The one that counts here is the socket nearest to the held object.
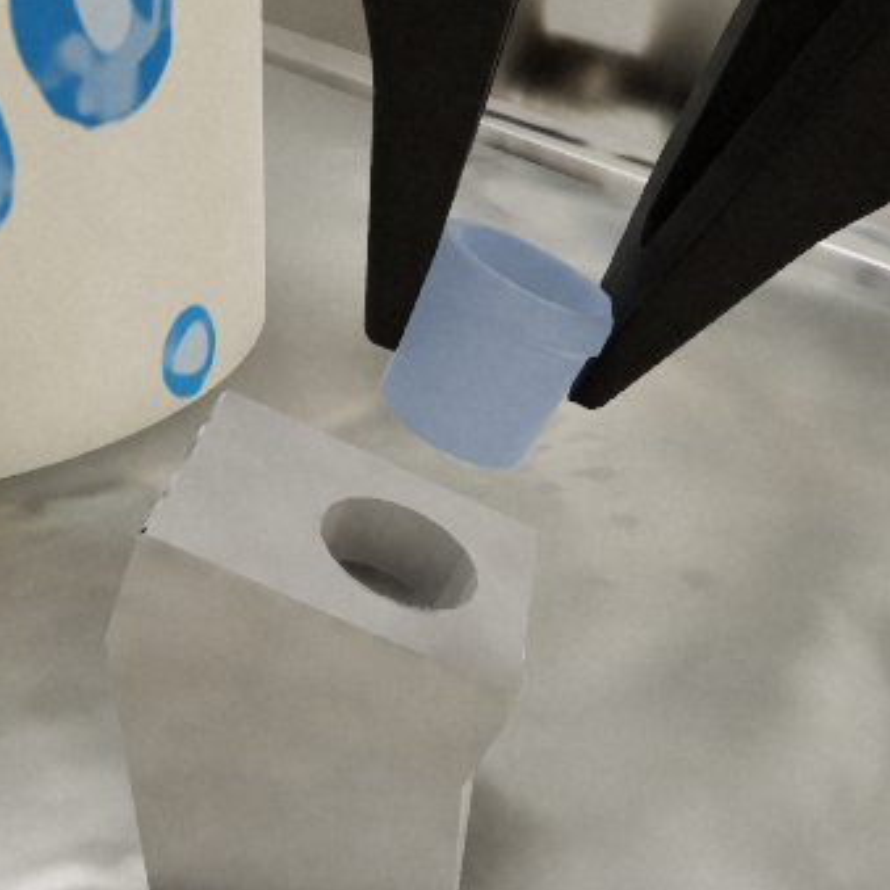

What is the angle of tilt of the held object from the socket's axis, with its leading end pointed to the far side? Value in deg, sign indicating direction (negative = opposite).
-5

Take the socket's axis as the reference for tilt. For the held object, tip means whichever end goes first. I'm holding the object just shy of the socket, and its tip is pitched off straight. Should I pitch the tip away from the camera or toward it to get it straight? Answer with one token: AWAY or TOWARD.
AWAY

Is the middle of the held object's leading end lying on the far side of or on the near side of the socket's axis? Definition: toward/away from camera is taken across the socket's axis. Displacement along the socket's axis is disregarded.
Near side

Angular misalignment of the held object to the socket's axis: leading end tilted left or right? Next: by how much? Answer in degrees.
Left, 1°
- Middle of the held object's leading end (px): (451, 424)
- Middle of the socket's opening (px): (400, 551)
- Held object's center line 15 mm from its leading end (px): (523, 288)
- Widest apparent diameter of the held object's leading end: 163 px
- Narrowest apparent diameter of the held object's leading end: 59 px
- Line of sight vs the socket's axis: 58°
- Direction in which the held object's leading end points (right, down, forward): [-0.41, 0.71, 0.58]
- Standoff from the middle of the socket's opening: 22 mm
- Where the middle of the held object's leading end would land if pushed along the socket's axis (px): (370, 584)
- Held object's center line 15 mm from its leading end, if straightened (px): (518, 291)
